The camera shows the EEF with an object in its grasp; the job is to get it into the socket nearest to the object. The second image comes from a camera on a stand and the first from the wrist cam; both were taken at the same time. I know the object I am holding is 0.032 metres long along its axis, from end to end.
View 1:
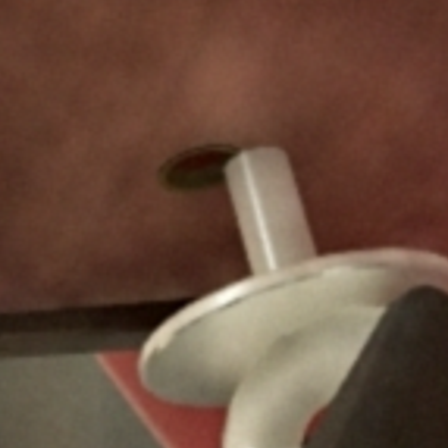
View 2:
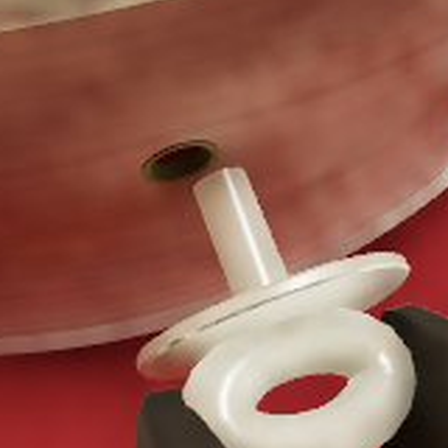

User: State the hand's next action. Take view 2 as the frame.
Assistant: Shift the object 3.1 mm left and 3.8 mm to the near side. Then guide it straight in.
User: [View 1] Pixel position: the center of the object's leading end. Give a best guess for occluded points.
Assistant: [255, 164]
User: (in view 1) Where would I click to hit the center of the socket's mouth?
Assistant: [202, 171]
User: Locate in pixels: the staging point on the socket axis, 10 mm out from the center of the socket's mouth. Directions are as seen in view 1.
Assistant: [229, 274]
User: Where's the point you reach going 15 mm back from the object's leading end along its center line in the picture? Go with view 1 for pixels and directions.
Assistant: [302, 323]
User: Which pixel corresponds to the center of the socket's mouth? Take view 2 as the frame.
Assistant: [180, 164]
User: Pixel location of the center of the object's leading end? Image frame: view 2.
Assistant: [219, 181]
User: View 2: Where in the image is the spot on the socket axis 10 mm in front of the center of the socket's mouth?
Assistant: [213, 255]
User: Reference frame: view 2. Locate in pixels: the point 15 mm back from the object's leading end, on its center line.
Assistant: [272, 314]
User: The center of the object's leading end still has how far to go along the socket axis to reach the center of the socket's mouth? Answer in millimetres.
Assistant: 1.5 mm
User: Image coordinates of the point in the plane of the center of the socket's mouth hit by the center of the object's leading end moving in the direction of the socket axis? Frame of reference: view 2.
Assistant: [214, 168]
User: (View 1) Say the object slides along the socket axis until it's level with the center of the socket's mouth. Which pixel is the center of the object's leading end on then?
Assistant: [251, 148]
